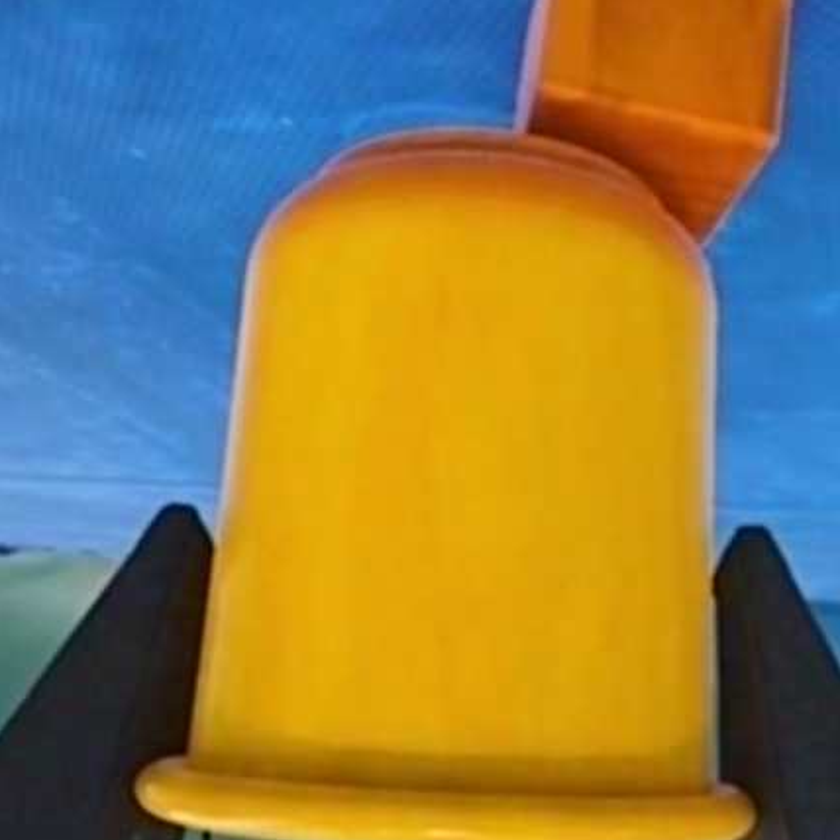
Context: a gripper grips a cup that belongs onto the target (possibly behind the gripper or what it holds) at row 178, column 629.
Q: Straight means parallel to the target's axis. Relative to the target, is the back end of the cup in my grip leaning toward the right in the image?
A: Yes
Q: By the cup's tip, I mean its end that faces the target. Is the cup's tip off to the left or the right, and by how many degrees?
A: The left, 4°
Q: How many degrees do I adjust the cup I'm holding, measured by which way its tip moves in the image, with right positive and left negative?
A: 4°
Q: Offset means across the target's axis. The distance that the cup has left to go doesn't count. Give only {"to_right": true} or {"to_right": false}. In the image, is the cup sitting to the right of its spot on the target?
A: {"to_right": false}
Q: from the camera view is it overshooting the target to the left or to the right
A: to the left
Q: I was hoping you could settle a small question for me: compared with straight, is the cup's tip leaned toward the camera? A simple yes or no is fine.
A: Yes
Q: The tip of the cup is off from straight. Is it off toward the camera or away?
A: toward
